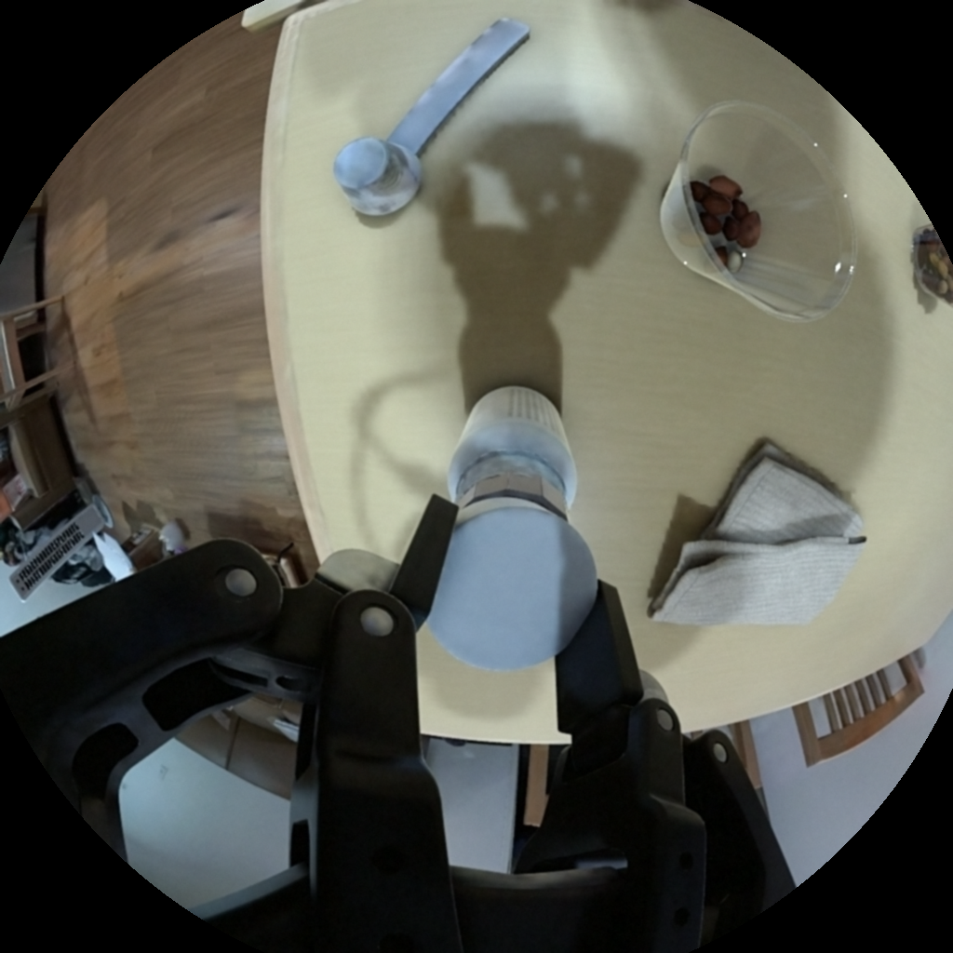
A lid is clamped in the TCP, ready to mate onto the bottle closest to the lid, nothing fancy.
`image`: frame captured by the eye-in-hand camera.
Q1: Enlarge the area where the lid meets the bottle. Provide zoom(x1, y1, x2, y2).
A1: zoom(360, 450, 640, 730)
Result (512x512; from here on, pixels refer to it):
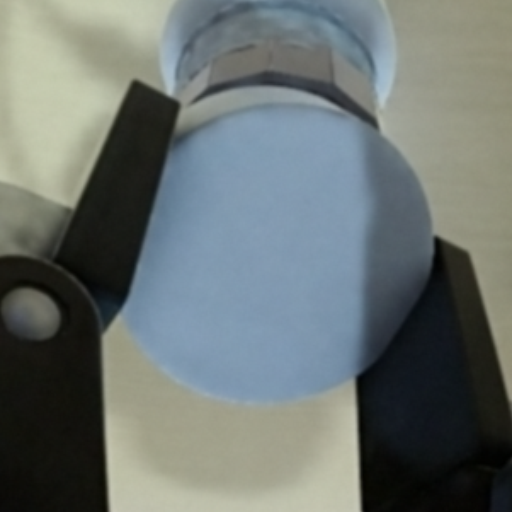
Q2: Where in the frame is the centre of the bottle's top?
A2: (275, 171)
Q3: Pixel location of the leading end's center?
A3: (259, 227)
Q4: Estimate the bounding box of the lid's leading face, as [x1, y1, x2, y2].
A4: [116, 86, 394, 351]
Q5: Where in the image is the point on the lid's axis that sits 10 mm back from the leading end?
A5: (271, 250)
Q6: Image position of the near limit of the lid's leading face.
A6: (255, 85)
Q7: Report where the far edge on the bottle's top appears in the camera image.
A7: (269, 252)
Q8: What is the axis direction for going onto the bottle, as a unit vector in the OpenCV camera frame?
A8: [0.11, -0.47, 0.88]
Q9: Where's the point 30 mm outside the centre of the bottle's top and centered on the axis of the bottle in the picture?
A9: (266, 312)
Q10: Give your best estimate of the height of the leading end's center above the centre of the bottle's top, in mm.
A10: 11.3
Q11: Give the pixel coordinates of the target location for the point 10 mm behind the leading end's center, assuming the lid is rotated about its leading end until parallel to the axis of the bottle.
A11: (256, 274)
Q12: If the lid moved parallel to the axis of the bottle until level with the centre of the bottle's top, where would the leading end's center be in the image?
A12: (263, 181)
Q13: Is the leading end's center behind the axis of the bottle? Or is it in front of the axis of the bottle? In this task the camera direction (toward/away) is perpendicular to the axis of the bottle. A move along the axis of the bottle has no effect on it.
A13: behind
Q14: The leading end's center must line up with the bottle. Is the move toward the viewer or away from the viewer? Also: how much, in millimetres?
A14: 2.4 mm toward
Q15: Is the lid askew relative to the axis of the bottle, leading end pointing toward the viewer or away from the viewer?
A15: away
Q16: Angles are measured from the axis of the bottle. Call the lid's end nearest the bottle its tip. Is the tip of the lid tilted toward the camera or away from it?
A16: away
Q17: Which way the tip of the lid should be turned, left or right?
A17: It should be turned to the right.
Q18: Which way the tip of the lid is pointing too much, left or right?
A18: It points too much to the left.
